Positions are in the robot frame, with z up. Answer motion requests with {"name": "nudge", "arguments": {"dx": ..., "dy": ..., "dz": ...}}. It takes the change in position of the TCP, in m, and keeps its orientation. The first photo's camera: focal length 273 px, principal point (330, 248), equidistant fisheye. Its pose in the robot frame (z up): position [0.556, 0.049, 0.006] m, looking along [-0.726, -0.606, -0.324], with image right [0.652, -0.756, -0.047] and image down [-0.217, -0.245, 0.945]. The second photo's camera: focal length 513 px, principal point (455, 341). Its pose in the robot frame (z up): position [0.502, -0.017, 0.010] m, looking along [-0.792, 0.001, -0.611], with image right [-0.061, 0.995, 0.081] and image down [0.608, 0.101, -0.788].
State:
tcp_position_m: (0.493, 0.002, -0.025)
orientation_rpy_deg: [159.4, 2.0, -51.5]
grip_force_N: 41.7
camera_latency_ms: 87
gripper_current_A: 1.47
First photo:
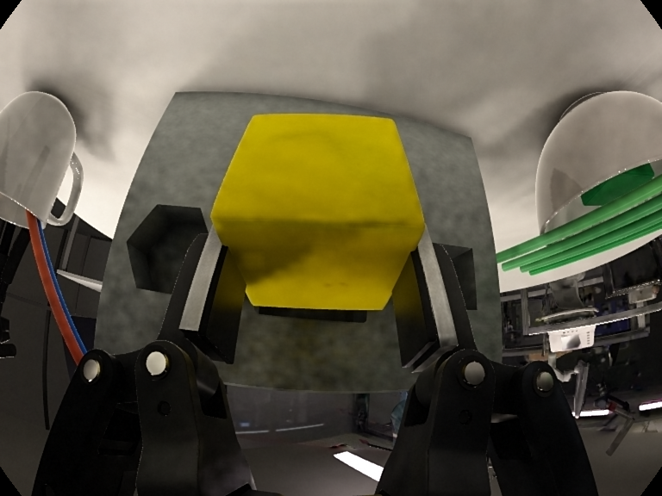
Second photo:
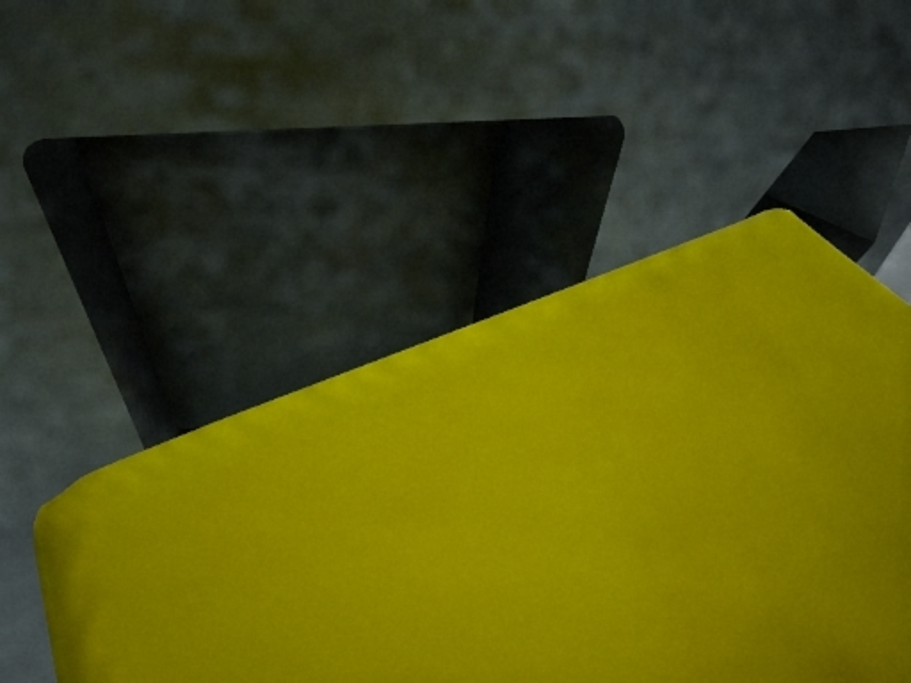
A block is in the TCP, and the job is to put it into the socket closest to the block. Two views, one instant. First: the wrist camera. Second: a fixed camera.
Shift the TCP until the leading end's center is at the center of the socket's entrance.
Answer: {"name": "nudge", "arguments": {"dx": -0.013, "dy": -0.008, "dz": 0.000}}
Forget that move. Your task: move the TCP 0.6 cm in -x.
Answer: {"name": "nudge", "arguments": {"dx": -0.006, "dy": 0.000, "dz": 0.000}}
